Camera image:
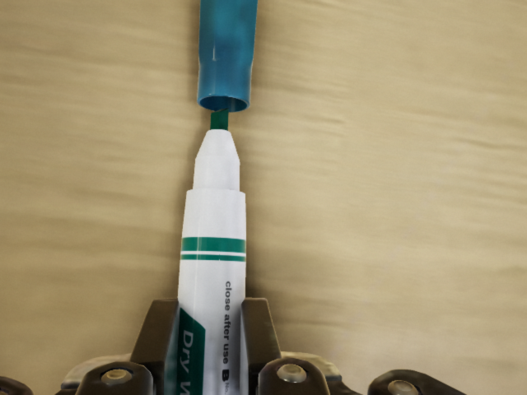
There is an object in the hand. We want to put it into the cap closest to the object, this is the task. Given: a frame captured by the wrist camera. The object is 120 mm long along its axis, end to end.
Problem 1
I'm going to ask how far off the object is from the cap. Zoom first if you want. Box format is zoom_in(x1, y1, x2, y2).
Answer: zoom_in(160, 60, 290, 190)
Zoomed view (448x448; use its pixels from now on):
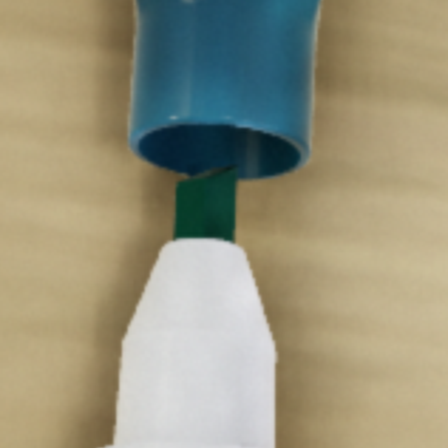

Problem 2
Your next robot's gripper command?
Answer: It's lined up and straight, so slide it straight in.

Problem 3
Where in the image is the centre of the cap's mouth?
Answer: (219, 152)

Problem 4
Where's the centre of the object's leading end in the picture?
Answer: (214, 161)

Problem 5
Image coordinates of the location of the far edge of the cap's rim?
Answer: (217, 178)

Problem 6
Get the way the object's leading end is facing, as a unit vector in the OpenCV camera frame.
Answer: [0.03, -0.99, 0.15]

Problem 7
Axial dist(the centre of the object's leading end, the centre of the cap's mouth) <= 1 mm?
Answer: yes

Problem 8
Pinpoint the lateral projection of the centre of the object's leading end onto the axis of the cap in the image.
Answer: (219, 155)
